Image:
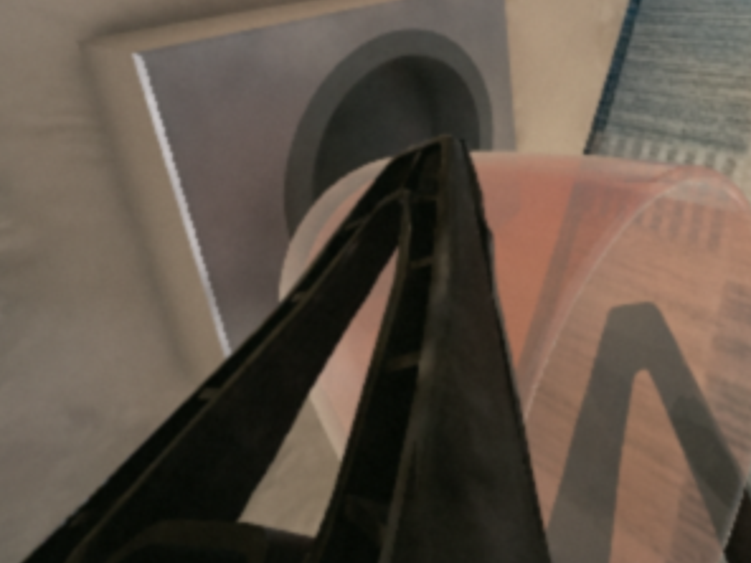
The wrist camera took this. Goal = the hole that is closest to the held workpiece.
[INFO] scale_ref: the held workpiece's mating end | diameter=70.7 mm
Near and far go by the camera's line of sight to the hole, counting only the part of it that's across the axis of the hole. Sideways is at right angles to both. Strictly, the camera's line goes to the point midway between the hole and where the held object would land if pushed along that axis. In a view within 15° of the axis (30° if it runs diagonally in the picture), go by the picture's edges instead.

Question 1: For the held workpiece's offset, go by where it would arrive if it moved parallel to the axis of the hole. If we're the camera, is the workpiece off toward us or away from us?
toward us
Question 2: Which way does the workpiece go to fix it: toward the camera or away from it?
Away from the camera, 9 mm.
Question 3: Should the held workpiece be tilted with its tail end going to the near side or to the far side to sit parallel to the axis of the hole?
far side
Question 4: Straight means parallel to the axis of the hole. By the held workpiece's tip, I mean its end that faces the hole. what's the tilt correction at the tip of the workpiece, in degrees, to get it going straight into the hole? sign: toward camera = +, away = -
+12°
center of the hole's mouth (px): (410, 162)
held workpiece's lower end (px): (388, 261)
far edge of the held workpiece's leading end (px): (462, 282)
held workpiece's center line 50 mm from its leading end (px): (504, 327)
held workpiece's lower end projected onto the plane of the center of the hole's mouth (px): (352, 245)
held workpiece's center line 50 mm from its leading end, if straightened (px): (531, 328)
